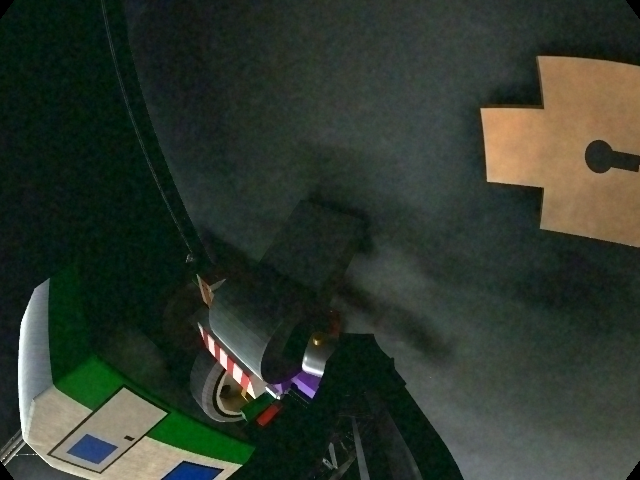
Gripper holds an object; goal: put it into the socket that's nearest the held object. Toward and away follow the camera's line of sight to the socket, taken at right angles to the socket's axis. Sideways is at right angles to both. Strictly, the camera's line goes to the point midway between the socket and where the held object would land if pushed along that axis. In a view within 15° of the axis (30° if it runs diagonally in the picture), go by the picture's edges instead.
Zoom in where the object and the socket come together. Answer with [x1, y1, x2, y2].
[250, 280, 350, 380]
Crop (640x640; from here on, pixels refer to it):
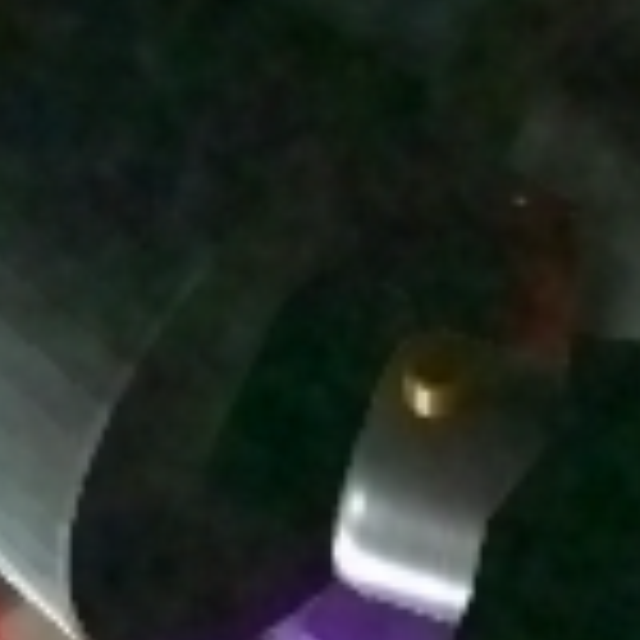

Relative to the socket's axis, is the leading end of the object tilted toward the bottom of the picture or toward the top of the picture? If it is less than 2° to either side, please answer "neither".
down

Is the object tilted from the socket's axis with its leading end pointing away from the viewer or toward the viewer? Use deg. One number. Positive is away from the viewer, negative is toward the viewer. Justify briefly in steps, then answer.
If it were straight, the object would be seen about 66° from end-on
It's seen about 79° from end-on
Its tail end leans 79 - 66 = 13° away from the viewer, so its leading end points toward the viewer
So: -13

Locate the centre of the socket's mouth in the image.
(315, 414)

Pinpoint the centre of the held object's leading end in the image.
(378, 454)

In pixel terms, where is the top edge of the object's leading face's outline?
(420, 326)

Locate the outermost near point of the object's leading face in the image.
(358, 427)

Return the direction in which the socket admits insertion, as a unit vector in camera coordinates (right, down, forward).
[-0.76, -0.33, 0.56]

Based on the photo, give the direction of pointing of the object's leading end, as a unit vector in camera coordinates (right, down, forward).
[-0.95, -0.20, 0.25]

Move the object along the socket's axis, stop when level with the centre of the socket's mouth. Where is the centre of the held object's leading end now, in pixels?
(317, 411)
